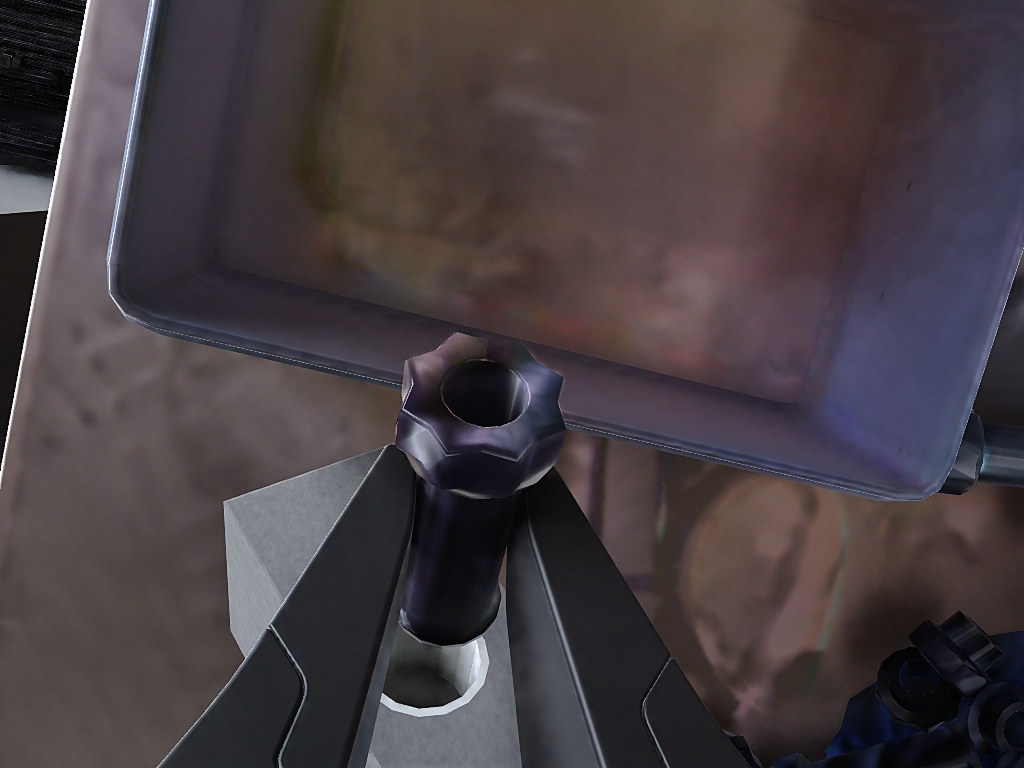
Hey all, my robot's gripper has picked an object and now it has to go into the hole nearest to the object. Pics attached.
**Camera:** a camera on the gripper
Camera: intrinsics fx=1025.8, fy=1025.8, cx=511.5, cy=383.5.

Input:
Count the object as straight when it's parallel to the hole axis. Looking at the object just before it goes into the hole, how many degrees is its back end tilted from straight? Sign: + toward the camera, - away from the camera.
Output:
+7°

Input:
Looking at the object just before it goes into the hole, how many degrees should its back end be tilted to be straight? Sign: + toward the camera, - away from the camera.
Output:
-7°

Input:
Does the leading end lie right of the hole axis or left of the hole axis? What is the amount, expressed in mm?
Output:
1.8 mm right

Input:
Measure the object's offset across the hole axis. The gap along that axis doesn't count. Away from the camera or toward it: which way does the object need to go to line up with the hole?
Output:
away

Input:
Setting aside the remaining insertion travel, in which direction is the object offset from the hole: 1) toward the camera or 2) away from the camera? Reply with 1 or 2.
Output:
1
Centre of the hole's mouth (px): [423, 656]
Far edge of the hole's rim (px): [430, 609]
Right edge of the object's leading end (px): [499, 608]
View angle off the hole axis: 34 deg
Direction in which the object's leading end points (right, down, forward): [-0.15, 0.66, 0.74]
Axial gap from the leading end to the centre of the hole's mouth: 18.4 mm
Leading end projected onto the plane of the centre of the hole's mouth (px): [432, 671]
